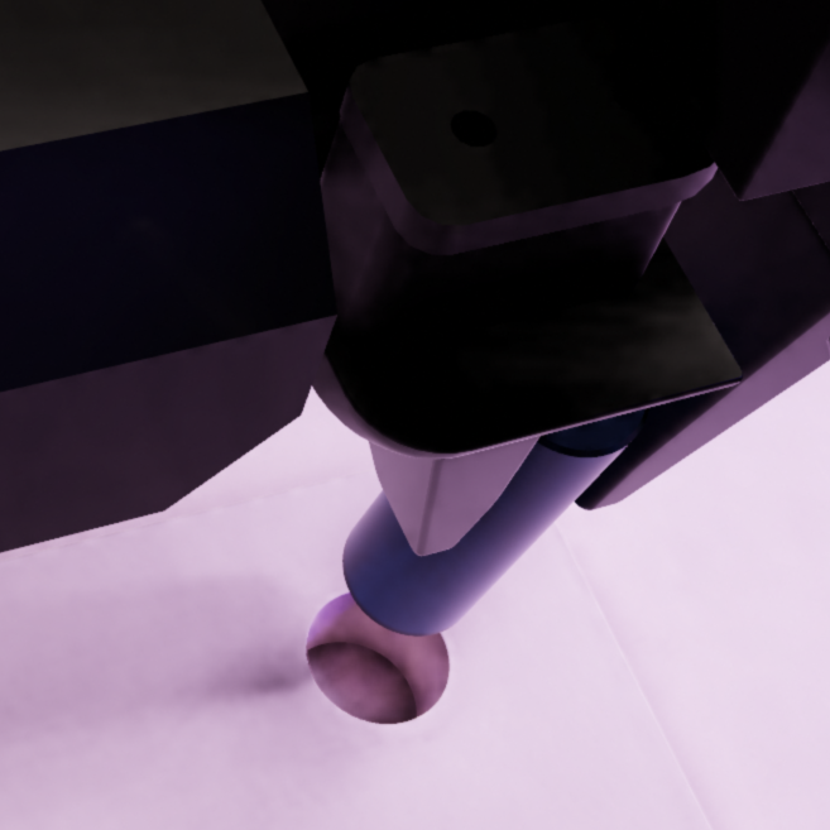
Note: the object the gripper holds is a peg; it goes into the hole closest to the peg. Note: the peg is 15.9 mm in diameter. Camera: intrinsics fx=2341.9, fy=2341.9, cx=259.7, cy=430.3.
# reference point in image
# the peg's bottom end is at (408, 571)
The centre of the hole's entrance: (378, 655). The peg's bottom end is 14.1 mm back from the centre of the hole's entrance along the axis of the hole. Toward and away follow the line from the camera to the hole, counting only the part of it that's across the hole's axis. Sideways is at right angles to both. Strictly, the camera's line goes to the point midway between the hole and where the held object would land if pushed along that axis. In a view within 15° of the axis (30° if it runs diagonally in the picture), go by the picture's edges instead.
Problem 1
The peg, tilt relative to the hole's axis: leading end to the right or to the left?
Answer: left
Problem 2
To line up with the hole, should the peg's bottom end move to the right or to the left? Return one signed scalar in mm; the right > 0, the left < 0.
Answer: +1.9
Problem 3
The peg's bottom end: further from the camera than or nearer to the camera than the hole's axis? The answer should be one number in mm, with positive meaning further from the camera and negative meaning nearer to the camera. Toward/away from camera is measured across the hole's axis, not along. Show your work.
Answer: Leading end at (408, 571), hole at (378, 655)
Gap along the axis ≈ 14.1 mm
Pushed straight in, it lands at (375, 628)
Its miss has a component of 21.9 px further from the camera
Scale that way ≈ 7.28 px/mm
Offset = 21.9 / 7.28 = 3.0 mm
Final answer: +3.0
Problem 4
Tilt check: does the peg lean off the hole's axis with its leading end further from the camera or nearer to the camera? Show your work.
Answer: If it were straight, the peg would be seen about 33° from end-on
It's seen about 29° from end-on
Its upper end leans 33 - 29 = 4° nearer to the camera, so its leading end points further from the camera
Final answer: further
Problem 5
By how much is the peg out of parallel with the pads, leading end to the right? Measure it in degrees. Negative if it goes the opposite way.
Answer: -1
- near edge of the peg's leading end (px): (376, 625)
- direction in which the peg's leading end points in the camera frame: [-0.26, 0.42, 0.87]
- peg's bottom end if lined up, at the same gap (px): (411, 599)
